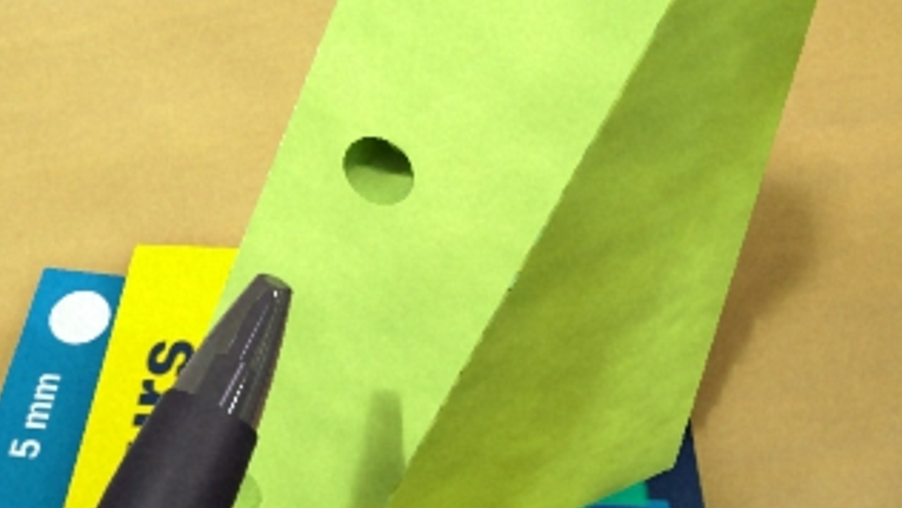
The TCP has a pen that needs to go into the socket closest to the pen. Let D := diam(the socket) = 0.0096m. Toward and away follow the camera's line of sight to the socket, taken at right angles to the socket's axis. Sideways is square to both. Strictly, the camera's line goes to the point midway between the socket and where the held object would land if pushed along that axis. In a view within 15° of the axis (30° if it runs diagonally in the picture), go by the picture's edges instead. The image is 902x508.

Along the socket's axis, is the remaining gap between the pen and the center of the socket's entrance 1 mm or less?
no
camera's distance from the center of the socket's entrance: 14.5 cm
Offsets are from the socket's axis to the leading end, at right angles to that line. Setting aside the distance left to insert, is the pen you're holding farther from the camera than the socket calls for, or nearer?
Nearer
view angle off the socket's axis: 37 degrees
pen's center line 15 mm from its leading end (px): (205, 425)
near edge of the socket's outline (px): (398, 146)
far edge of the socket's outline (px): (358, 194)
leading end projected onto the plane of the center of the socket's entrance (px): (396, 136)
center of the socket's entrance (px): (378, 171)
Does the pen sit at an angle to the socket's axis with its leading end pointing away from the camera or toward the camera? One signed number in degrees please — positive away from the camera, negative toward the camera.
-27
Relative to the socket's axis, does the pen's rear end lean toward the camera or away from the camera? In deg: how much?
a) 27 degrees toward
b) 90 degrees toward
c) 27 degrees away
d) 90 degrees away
c
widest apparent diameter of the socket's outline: 77 px
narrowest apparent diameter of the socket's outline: 61 px
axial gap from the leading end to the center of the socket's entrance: 32.4 mm
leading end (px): (276, 281)
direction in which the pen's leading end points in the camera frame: [0.39, -0.74, 0.54]
